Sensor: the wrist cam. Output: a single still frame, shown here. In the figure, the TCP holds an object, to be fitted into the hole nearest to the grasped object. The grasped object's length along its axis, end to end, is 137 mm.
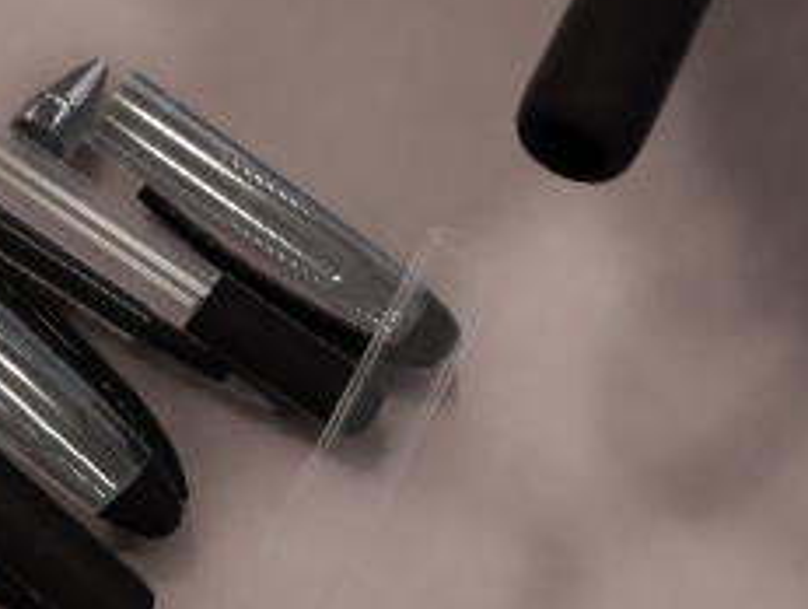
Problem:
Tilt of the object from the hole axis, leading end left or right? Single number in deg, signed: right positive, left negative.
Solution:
0
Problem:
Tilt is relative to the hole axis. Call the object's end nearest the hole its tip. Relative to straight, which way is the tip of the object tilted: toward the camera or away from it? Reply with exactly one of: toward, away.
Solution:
toward
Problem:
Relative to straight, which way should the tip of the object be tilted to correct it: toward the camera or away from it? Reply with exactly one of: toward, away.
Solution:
away
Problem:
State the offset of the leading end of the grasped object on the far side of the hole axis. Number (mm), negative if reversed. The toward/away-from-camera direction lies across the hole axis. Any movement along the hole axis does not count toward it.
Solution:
-1.7
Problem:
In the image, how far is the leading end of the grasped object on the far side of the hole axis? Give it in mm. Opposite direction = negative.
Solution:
-1.7
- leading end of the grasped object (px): (468, 248)
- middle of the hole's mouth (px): (569, 148)
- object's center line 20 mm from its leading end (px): (325, 525)
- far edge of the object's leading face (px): (464, 257)
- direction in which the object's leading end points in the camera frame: [0.45, -0.88, 0.18]
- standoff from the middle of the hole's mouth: 10.9 mm
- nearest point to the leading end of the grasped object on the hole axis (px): (504, 277)
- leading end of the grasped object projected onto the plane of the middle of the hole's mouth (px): (535, 118)
